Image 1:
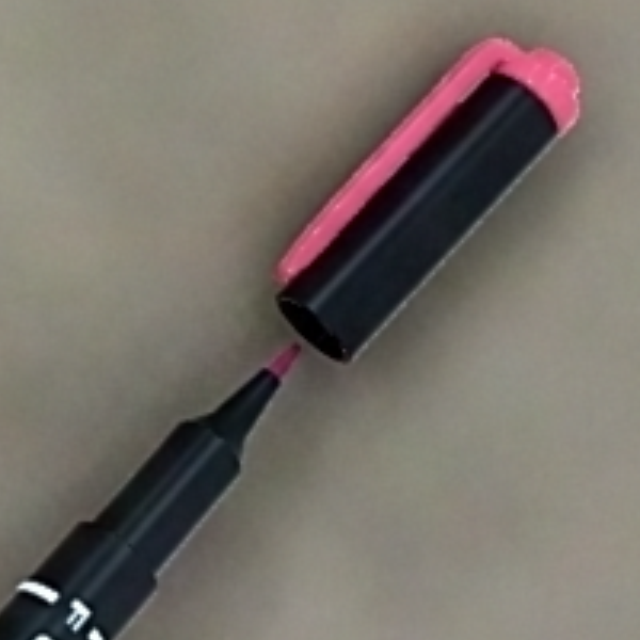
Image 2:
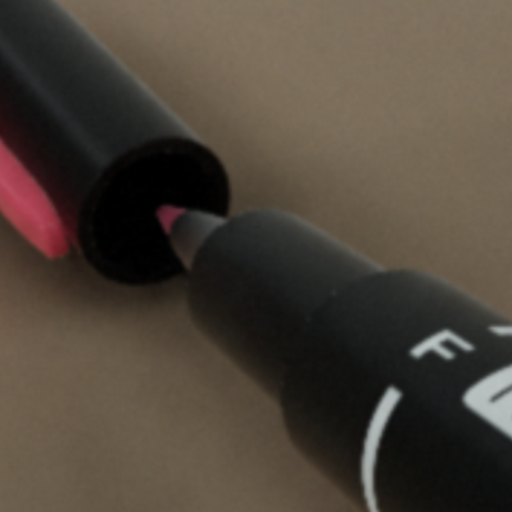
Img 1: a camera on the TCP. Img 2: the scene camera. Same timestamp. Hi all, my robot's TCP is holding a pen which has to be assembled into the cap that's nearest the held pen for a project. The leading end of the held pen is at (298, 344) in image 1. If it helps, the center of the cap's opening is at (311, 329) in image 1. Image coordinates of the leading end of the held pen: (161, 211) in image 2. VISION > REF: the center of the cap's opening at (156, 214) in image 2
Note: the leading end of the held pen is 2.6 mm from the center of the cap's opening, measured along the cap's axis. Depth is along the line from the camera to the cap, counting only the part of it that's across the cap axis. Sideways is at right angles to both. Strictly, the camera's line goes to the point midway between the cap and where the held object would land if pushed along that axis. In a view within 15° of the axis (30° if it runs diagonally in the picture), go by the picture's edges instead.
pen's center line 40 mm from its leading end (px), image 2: (482, 451)
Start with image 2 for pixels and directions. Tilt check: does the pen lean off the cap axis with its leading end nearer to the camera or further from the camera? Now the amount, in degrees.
further, 14°
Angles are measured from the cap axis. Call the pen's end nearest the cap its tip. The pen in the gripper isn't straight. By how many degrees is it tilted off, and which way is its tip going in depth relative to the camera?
14°, tip away from the camera
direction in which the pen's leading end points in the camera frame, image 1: [0.63, -0.69, 0.35]
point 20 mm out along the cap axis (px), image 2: (305, 383)
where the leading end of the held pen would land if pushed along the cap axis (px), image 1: (315, 326)
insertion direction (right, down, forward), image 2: [-0.42, -0.45, 0.79]
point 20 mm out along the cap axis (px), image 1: (182, 467)
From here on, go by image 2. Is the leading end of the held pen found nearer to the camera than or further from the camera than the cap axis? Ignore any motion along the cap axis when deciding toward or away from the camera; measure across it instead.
nearer
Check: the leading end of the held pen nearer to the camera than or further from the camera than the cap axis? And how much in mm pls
nearer, 1.9 mm
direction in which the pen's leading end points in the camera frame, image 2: [-0.35, -0.24, 0.91]
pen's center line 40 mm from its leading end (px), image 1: (60, 622)
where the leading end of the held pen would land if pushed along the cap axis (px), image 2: (145, 192)
